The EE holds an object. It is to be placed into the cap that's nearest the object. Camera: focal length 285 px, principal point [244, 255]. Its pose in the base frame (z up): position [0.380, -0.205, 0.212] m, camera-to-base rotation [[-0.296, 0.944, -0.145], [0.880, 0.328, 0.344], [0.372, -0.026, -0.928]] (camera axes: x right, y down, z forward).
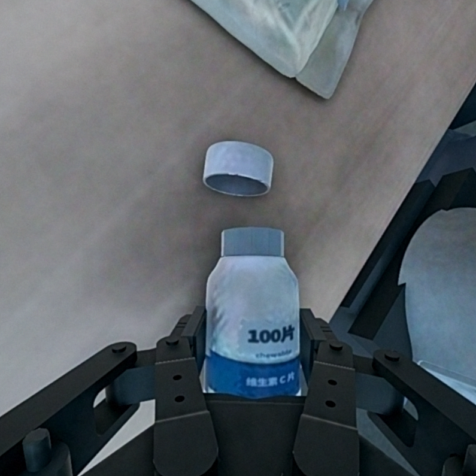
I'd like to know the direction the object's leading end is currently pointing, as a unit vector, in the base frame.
[-0.95, -0.29, -0.05]
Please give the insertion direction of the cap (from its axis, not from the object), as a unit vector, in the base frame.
[-0.98, -0.19, 0.01]
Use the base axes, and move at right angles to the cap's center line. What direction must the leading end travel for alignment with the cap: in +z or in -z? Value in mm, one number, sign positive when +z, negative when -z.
-7
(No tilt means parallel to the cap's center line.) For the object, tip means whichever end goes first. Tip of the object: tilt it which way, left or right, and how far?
7° to the right
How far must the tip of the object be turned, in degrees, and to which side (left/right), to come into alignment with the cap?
7 degrees, right
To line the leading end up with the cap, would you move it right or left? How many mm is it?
12 mm left
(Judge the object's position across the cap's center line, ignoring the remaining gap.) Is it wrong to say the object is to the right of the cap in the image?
No
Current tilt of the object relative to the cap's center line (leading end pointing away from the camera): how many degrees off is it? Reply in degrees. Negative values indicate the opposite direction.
1
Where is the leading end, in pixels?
[252, 232]
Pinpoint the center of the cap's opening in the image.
[236, 185]
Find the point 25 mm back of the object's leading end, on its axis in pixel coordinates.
[252, 279]
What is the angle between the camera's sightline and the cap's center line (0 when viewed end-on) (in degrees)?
73
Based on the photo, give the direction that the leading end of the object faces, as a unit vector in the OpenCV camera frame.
[0.01, -1.00, 0.09]
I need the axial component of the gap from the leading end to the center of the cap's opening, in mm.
25
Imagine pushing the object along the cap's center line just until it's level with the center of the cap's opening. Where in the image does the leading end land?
[258, 187]
